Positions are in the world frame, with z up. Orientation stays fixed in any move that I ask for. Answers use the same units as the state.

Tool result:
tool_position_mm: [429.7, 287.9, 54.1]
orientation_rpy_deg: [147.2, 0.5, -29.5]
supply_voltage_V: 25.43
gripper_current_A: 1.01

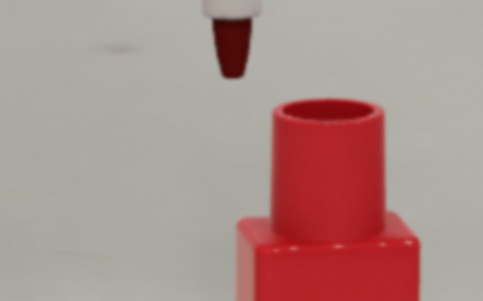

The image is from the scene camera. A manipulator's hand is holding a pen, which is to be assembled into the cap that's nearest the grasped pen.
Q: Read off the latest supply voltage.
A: 25.43 V
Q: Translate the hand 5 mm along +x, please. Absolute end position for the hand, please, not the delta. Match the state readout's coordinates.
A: [434.7, 287.9, 54.1]
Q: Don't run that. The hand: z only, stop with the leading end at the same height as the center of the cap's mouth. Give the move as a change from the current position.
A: [0.0, 0.0, -3.7]
